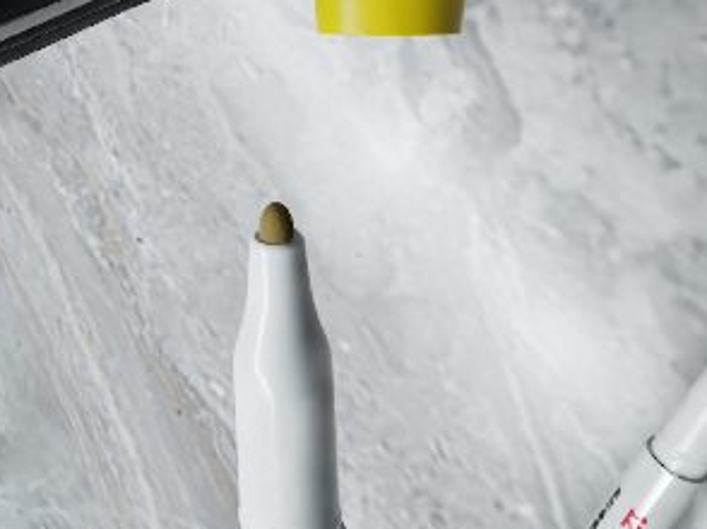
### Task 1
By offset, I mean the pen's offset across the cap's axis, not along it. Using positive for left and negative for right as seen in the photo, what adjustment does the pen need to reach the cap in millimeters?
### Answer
-8 mm

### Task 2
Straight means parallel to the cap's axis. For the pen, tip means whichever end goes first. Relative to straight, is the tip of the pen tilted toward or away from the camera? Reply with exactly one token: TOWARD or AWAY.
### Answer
TOWARD

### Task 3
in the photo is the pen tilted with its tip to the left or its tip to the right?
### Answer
left

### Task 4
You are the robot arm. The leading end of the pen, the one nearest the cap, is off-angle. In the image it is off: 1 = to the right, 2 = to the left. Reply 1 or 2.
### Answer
2

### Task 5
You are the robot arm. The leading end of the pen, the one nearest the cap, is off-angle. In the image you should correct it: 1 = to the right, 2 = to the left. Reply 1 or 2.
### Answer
1
